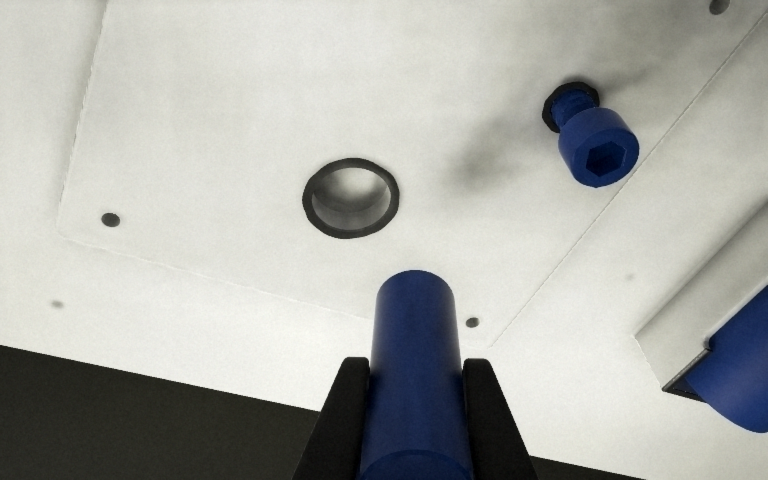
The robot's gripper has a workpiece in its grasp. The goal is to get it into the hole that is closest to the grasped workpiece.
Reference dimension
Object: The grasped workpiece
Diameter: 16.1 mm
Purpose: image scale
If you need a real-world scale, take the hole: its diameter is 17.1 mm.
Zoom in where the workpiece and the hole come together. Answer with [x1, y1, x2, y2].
[180, 10, 650, 480]
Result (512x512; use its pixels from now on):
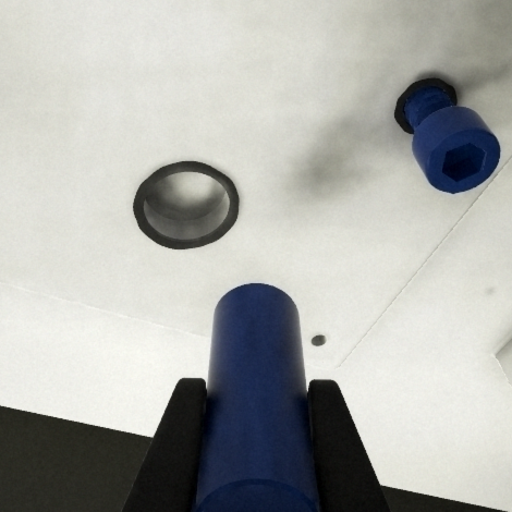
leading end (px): (256, 319)
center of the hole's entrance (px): (187, 208)
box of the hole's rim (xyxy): [143, 172, 229, 241]
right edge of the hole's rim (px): (230, 201)
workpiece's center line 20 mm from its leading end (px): (256, 385)
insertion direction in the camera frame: [-0.10, -0.63, 0.77]
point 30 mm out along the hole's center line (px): (198, 313)
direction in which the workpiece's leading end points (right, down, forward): [0.04, -0.46, 0.89]
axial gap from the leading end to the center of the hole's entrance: 20.6 mm
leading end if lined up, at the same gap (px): (194, 276)
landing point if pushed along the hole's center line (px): (242, 249)
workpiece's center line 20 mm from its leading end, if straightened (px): (272, 403)
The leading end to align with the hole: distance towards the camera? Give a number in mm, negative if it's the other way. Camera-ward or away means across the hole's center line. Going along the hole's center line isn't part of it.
12.8
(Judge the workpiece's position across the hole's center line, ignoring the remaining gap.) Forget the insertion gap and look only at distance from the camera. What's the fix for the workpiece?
Move it toward the camera.
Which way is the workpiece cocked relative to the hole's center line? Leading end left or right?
right
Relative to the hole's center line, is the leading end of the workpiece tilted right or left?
right
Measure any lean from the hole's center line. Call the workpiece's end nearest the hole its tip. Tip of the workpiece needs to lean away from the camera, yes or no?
No
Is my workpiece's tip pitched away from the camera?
Yes.
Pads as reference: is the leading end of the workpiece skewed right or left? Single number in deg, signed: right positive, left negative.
0
